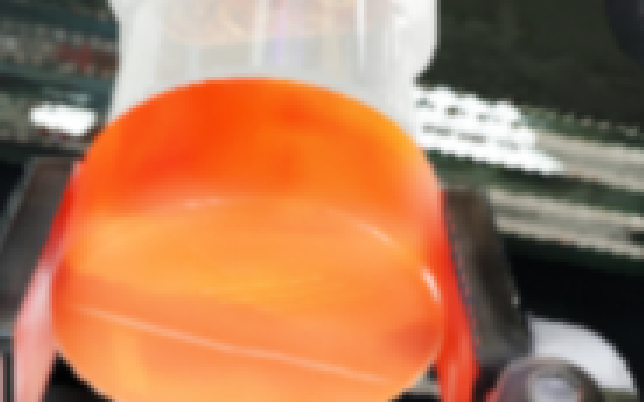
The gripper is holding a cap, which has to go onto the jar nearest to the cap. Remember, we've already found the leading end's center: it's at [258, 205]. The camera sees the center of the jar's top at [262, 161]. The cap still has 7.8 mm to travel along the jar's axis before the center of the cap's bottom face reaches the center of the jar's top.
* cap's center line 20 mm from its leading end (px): [249, 321]
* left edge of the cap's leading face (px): [77, 195]
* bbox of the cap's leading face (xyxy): [78, 74, 438, 311]
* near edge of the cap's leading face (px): [266, 74]
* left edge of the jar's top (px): [103, 153]
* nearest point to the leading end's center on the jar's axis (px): [259, 205]
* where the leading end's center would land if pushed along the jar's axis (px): [260, 161]
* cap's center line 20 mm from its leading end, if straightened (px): [251, 333]
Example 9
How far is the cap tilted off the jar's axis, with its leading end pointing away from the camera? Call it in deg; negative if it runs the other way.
+10
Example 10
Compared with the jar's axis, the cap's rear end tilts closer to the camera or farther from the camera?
closer
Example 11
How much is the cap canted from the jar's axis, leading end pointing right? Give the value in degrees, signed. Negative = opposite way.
+1
